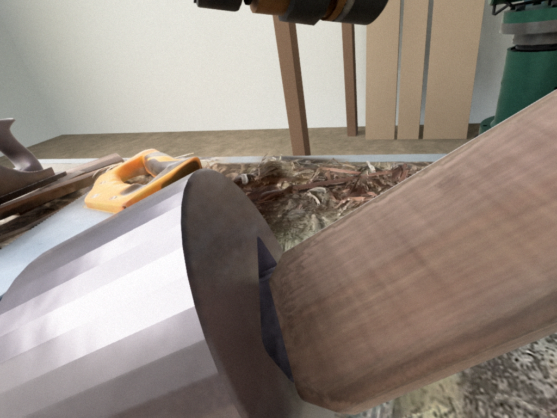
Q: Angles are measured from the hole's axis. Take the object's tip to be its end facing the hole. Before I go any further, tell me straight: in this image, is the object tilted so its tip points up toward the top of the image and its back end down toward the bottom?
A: No

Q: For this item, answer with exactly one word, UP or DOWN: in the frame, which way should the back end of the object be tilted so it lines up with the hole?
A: DOWN

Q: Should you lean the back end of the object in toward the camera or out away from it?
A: away

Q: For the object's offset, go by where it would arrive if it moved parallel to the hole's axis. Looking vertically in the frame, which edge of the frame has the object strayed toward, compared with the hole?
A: The bottom edge

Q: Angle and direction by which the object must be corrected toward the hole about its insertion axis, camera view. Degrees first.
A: 18.4° clockwise

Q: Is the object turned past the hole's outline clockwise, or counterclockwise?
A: counterclockwise

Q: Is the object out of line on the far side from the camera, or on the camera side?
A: On the camera side, 2 mm.
